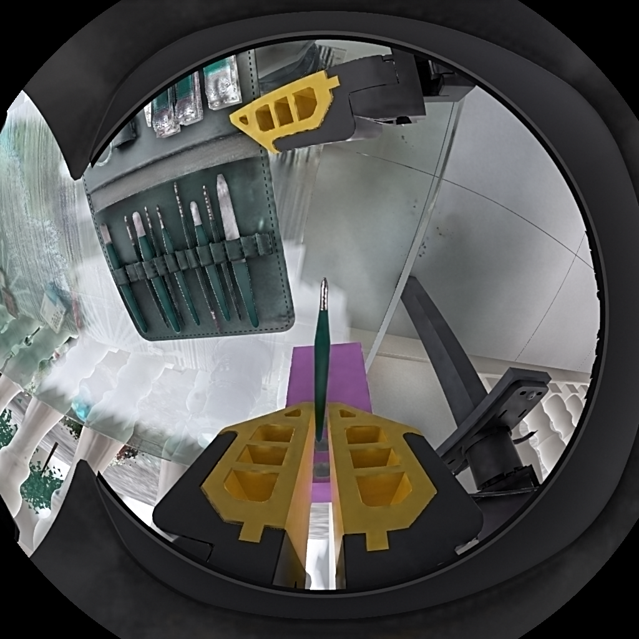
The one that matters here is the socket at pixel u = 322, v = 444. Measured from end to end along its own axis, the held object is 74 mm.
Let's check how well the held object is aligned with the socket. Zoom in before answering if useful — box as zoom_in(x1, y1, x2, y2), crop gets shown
zoom_in(280, 400, 380, 500)
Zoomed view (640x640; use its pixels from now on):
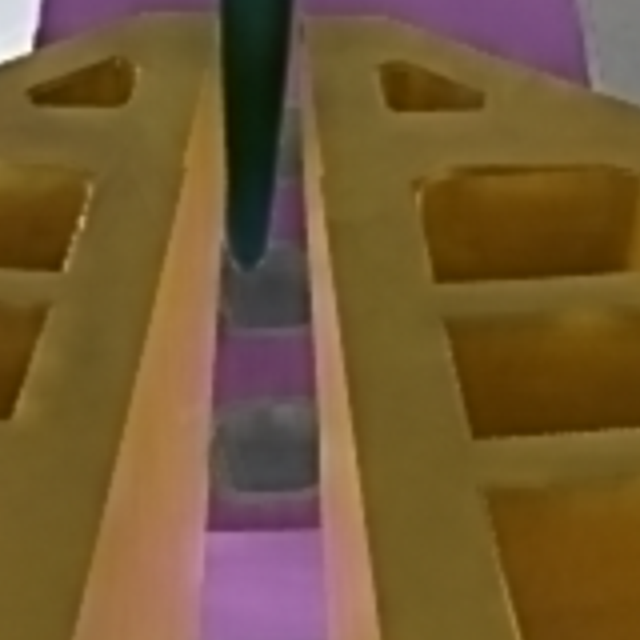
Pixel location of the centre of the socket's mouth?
(272, 287)
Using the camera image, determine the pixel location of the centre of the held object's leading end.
(246, 264)
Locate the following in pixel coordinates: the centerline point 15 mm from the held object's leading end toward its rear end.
(252, 135)
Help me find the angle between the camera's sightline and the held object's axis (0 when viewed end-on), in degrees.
33
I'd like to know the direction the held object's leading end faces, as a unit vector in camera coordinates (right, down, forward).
[-0.03, 0.86, 0.50]
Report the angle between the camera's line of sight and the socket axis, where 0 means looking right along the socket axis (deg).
29
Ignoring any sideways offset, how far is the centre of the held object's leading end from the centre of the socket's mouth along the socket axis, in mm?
16.0 mm
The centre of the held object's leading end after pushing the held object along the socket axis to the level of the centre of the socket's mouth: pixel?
(268, 361)
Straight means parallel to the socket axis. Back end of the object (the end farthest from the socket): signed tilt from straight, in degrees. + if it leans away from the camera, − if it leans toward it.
3°
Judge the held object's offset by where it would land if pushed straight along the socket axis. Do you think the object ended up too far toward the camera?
Yes
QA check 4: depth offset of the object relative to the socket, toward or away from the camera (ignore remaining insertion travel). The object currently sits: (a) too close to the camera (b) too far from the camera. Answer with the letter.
a
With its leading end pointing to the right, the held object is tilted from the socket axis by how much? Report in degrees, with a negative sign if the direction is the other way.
-8
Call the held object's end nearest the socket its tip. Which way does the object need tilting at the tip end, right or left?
Right
